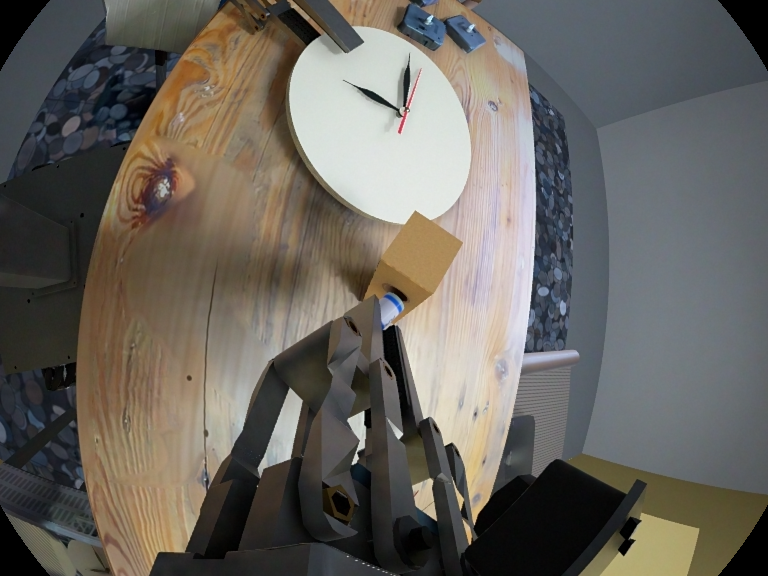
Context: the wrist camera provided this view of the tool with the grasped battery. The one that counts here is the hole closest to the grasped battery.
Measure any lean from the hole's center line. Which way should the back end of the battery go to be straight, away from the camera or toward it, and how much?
Away from the camera, 7 degrees.

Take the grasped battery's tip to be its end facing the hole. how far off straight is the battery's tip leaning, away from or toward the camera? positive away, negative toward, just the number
+7°

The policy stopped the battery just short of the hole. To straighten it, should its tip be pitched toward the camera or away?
Its tip should be pitched toward the camera.

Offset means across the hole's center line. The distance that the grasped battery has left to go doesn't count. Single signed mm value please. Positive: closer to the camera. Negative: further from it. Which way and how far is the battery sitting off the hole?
-3.2

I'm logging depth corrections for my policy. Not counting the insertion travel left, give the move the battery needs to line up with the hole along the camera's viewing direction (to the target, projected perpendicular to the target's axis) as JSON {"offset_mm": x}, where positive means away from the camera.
{"offset_mm": -3.2}

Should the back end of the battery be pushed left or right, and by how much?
Right, 12°

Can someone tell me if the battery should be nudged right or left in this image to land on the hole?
It should be nudged left.
